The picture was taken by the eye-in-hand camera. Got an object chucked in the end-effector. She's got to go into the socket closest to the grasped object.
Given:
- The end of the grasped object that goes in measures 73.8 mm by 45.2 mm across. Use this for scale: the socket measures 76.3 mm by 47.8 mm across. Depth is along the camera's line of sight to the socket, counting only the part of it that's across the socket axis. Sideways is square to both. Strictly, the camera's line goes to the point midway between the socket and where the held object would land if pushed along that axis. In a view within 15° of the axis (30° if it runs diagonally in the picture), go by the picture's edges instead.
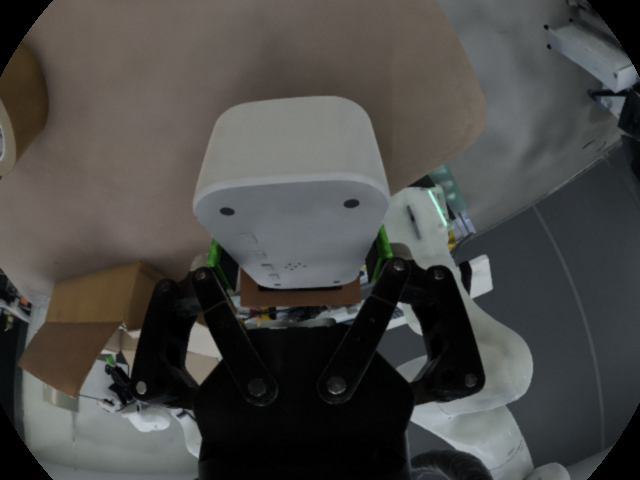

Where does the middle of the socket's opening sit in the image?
[301, 264]

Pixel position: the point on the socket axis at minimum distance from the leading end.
[305, 261]

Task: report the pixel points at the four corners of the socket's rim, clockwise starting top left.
[258, 236], [340, 239], [342, 290], [258, 291]

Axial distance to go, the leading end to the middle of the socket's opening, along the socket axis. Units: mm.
Can't tell exactly from this far: about 9 to 32 mm. A closer look would settle it.

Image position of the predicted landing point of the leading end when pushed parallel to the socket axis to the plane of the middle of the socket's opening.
[302, 264]

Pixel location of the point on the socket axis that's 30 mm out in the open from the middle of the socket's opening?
[310, 258]

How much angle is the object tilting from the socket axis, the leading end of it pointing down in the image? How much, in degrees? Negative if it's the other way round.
18

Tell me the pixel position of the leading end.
[306, 261]

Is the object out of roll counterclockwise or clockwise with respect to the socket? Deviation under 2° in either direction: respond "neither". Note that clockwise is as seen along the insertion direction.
neither

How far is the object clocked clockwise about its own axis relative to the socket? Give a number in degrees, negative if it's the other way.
0

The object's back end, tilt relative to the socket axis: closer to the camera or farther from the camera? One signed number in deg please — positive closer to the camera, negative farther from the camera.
10

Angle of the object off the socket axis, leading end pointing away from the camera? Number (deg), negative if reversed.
10

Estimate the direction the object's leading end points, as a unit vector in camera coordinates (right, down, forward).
[0.01, 0.41, 0.91]

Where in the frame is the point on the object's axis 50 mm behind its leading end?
[302, 235]

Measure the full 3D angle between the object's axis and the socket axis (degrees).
21°
